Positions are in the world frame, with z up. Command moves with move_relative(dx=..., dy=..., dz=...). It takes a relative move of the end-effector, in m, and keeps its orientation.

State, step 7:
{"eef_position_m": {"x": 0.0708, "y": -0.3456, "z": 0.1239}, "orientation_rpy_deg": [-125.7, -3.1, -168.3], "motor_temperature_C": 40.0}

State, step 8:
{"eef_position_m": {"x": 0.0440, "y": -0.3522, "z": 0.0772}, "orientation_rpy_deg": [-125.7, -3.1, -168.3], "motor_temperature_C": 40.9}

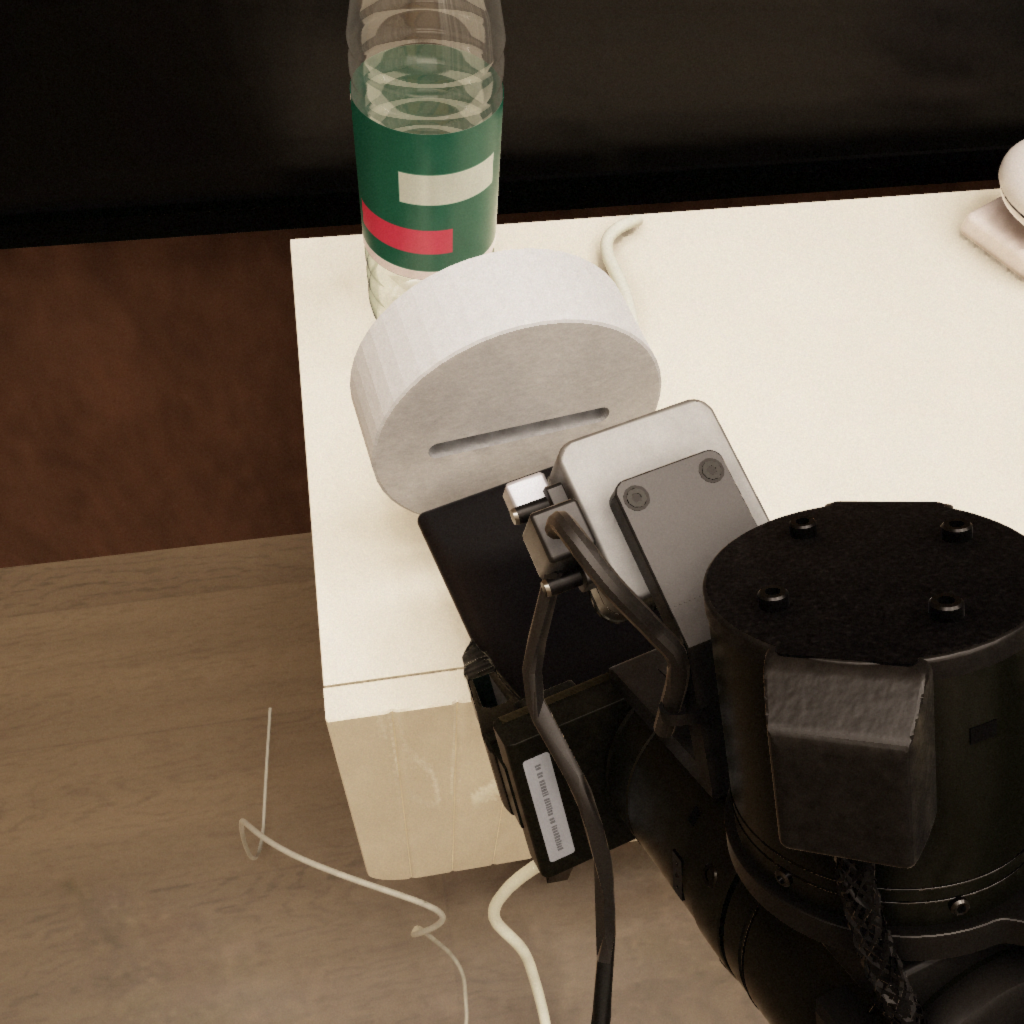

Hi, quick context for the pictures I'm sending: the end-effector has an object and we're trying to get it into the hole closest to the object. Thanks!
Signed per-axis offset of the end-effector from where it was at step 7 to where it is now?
{"x": -0.0268, "y": -0.0066, "z": -0.0467}
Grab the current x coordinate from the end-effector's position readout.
0.0440 m
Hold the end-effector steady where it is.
move_relative(dx=0.0000, dy=0.0000, dz=0.0000)
